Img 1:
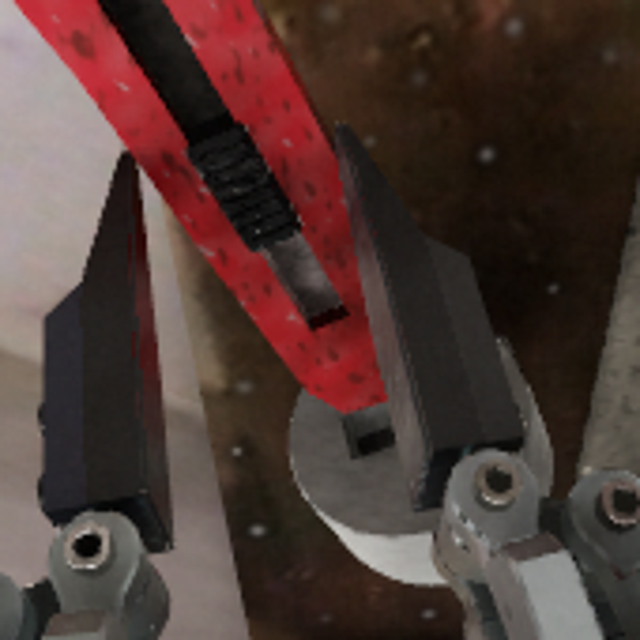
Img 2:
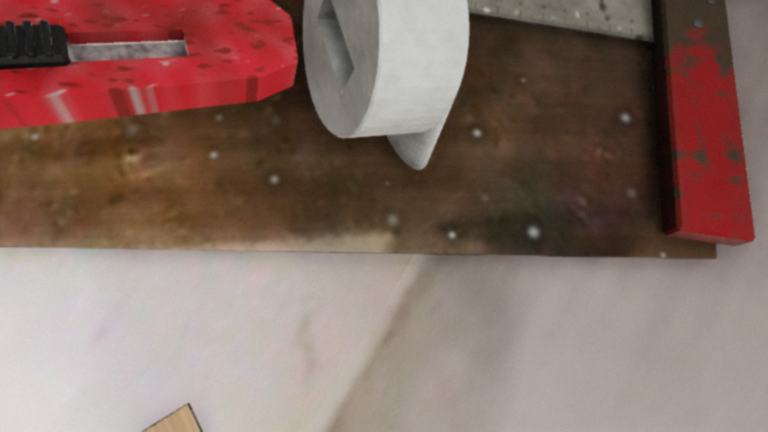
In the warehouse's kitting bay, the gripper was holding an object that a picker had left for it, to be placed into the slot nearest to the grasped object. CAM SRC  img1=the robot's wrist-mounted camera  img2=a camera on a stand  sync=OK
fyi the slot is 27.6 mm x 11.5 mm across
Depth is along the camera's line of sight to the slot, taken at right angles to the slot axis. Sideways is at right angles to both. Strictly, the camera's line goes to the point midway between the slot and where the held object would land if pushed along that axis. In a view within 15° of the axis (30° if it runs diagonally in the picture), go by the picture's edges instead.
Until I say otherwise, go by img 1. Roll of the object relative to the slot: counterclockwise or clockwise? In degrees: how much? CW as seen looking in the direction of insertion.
Counterclockwise, 1°

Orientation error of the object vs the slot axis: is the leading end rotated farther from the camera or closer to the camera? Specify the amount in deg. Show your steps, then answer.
Leading end at [388, 382]
50 mm back along its center line: [292, 220]
If it were straight, that would be at [300, 235]
The difference has a component of 17.3 px farther from the camera
At about 3.99 px/mm, that's 17.3 / 3.99 = 4.3 mm
Its rear end leans asin(4.3 / 50) = 5° that way, so its leading end points closer to the camera
So: Closer, 5°

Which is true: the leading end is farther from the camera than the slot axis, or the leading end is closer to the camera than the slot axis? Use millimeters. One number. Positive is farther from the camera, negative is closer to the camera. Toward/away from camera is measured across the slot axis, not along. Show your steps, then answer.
Img 1: leading end at [388, 382], slot at [404, 417]
Img 2: leading end at [293, 43], slot at [334, 41]
Let g be the gap along the axis, d the offset away from img 1's camera, and s the offset to the right in img 1
s ≈ 0.9 mm
In img 1 it looks 7.8 mm out along the axis: 0.55 g + 0.84 d = 7.8
In img 2 it looks 11.5 mm out along the axis: 0.92 g + 0.23 d + 0.32 s = 11.5
Solving: g = 11.8 mm, d = 1.6 mm
So: +1.6
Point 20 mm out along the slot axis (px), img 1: [375, 370]
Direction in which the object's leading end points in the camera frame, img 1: [0.39, 0.64, 0.67]
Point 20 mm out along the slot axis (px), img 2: [265, 39]
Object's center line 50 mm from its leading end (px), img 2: [84, 52]
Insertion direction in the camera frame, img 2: [0.87, -0.15, 0.47]
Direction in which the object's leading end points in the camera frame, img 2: [0.90, -0.20, 0.40]
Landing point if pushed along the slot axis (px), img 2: [332, 44]
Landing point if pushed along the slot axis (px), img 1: [404, 409]
